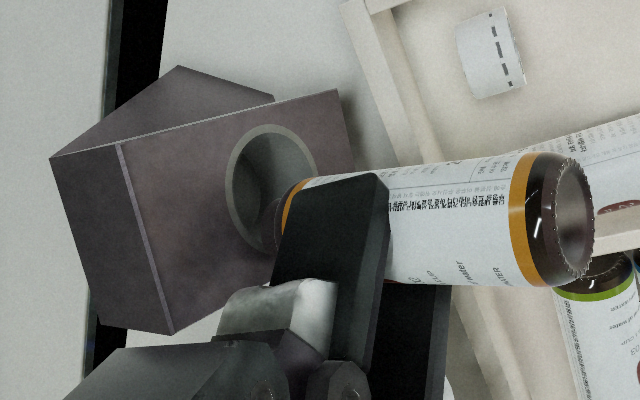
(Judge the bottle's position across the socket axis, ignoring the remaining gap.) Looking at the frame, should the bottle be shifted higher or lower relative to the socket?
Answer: Higher
